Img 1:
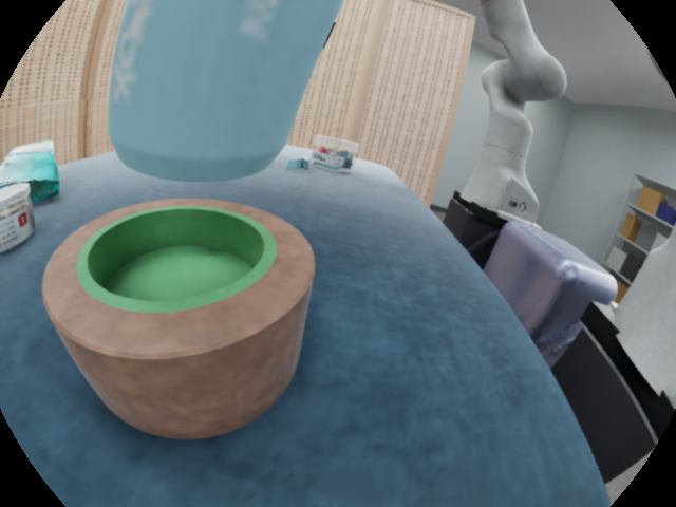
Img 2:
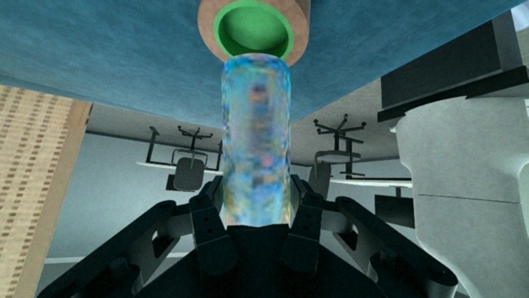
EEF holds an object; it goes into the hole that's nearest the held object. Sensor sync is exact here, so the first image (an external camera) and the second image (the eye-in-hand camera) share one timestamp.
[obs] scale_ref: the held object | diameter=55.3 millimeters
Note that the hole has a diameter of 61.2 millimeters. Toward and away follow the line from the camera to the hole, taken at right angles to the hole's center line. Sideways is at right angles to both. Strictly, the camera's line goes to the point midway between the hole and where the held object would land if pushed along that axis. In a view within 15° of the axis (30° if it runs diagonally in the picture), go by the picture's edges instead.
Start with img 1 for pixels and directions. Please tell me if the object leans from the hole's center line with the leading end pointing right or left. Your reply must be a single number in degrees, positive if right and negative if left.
-2
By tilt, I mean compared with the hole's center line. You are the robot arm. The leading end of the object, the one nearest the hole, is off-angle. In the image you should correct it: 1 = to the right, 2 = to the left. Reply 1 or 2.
1
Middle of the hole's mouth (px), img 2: [253, 40]
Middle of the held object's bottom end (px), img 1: [196, 143]
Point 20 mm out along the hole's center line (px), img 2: [251, 60]
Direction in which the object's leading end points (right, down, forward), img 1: [-0.37, 0.72, 0.59]
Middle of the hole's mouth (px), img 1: [174, 240]
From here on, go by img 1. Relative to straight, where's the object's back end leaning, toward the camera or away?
It's leaning toward the camera.
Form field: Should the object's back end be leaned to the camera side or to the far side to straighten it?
The back end should be leaned 15° to the far side.
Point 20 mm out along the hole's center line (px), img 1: [172, 180]
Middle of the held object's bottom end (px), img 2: [256, 68]
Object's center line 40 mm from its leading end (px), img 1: [228, 13]
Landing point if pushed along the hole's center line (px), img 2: [260, 36]
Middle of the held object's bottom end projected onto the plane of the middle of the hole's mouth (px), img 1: [193, 233]
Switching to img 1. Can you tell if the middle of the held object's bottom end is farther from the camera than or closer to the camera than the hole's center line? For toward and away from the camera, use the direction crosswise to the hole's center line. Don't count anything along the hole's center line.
Farther
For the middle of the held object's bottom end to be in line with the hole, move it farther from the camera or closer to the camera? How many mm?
Closer, 4.1 mm
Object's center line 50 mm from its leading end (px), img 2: [256, 129]
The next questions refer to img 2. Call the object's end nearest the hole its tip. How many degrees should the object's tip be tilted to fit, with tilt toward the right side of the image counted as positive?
8°
